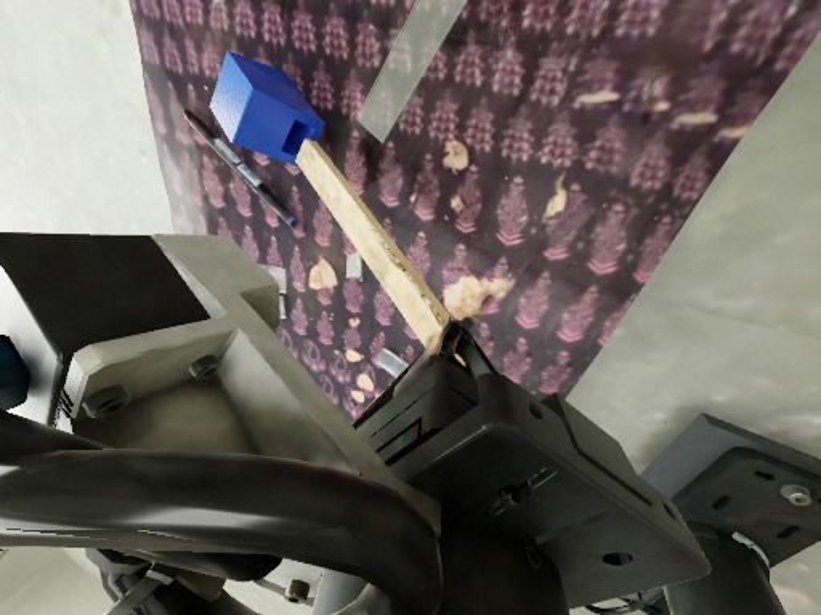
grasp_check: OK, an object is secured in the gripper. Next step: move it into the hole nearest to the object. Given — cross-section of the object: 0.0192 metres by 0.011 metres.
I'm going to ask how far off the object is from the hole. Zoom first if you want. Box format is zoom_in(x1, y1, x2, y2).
zoom_in(260, 90, 430, 260)
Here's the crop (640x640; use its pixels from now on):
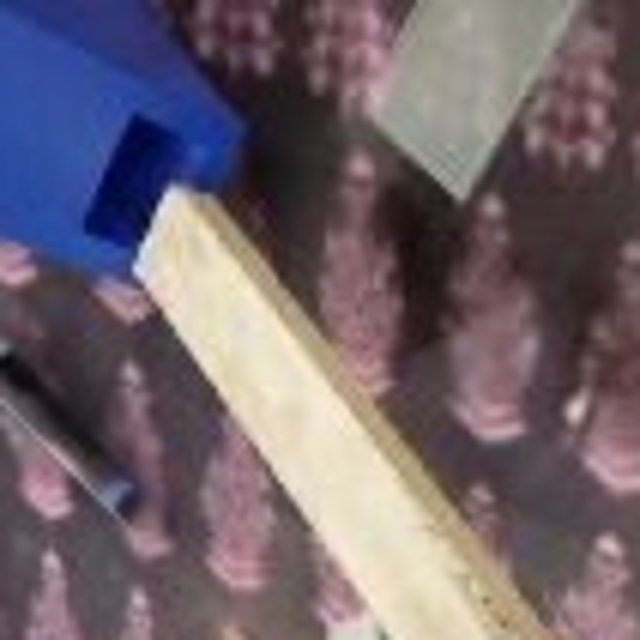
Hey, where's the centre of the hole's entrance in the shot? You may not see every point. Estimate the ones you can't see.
(142, 189)
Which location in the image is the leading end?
(174, 235)
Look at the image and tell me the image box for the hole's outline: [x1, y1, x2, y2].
[78, 112, 206, 258]
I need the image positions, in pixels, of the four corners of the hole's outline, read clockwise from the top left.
(132, 112), (206, 148), (152, 258), (78, 230)
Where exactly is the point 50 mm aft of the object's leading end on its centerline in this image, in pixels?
(290, 393)
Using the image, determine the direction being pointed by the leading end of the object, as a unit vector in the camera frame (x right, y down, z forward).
[-0.54, -0.76, 0.36]
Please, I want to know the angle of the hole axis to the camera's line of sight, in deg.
37°
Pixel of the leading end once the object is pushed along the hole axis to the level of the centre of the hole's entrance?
(168, 226)
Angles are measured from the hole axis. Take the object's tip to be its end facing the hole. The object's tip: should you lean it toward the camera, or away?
toward
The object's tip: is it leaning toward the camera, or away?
away
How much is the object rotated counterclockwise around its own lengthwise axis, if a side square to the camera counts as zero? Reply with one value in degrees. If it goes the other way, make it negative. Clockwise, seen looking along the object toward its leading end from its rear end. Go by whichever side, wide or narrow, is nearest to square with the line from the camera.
32
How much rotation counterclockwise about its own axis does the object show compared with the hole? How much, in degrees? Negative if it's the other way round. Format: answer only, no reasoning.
3
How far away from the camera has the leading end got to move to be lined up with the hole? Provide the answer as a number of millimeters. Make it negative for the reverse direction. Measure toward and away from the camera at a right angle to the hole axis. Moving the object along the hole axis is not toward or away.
-9.4
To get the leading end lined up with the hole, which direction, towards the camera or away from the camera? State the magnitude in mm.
towards, 9.4 mm
